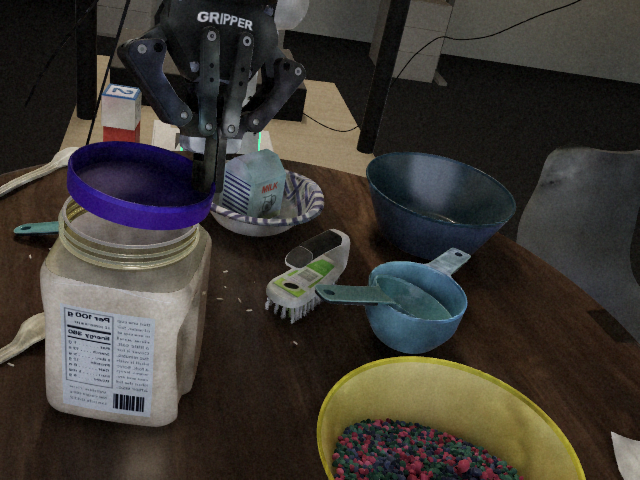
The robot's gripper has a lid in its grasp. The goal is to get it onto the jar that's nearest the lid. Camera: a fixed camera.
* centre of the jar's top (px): x=133, y=209
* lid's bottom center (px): x=140, y=195
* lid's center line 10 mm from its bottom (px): x=143, y=181
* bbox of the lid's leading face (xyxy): [66, 162, 209, 231]
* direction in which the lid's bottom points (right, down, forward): [-0.28, 0.84, 0.46]
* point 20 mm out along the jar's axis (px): x=133, y=183
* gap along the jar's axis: 7.4 mm
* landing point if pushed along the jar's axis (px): x=140, y=204
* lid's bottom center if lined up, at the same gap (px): x=133, y=200

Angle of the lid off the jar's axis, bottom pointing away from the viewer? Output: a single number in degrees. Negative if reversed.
-1.2

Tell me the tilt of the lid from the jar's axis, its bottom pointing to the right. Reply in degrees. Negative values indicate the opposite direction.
-6.8

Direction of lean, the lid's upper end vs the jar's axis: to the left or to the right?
right

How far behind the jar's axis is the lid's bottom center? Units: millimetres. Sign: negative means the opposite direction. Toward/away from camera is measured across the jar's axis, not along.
7.4

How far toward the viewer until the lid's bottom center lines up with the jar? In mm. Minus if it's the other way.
7.4
